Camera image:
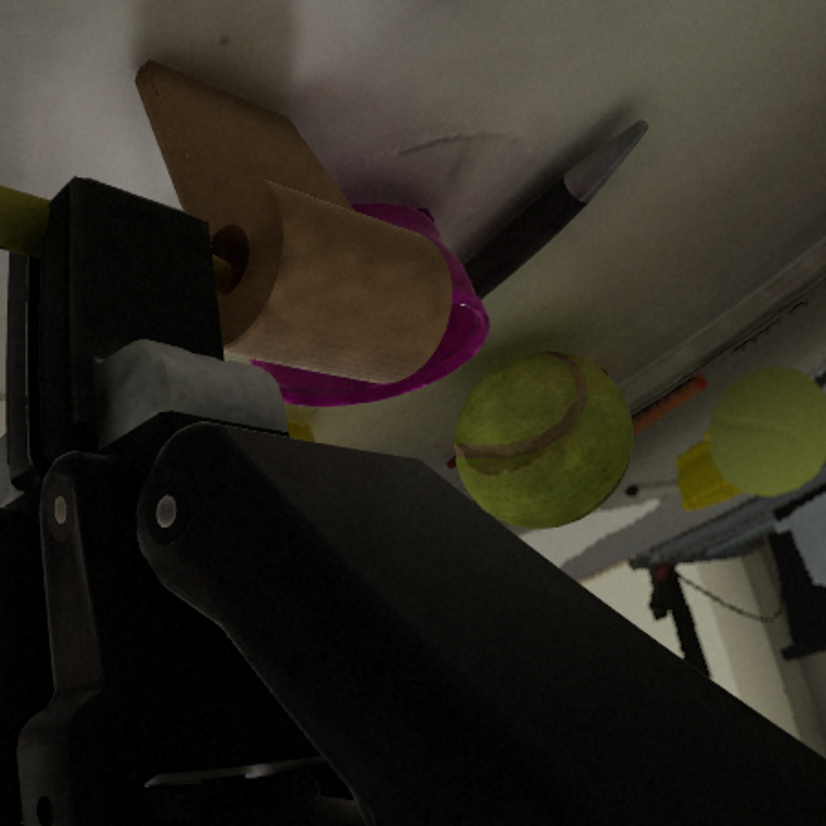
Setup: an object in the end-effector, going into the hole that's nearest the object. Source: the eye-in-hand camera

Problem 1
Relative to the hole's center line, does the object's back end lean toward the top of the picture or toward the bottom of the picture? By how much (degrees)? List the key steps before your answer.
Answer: Leading end at [225, 277]
30 mm back along its center line: [43, 229]
If it were straight, that would be at [43, 224]
The difference has a component of 5.0 px toward the bottom of the picture
At about 7.63 px/mm, that's 5.0 / 7.63 = 0.7 mm
Its back end leans asin(0.7 / 30) = 1° that way, so its leading end points toward the top of the picture
Final answer: Down, 1°
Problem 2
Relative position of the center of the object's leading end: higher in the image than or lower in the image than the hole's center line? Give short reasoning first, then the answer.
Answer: Leading end at [225, 277], hole at [224, 260]
Gap along the axis ≈ 1.0 mm
Pushed straight in, it lands at [230, 278]
Its miss has a component of 15.7 px toward the bottom of the picture
Scale that way ≈ 6.71 px/mm
Offset = 15.7 / 6.71 = 2.3 mm
Final answer: Lower
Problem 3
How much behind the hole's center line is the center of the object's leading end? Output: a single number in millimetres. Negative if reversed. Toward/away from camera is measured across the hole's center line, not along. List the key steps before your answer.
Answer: Leading end at [225, 277], hole at [224, 260]
Gap along the axis ≈ 1.0 mm
Pushed straight in, it lands at [230, 278]
Its miss has a component of 10.4 px toward the viewer
Scale that way ≈ 3.89 px/mm
Offset = 10.4 / 3.89 = 2.7 mm
Final answer: -2.7
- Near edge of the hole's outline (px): [246, 266]
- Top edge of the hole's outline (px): [235, 224]
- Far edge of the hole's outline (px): [204, 255]
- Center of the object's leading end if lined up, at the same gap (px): [219, 259]
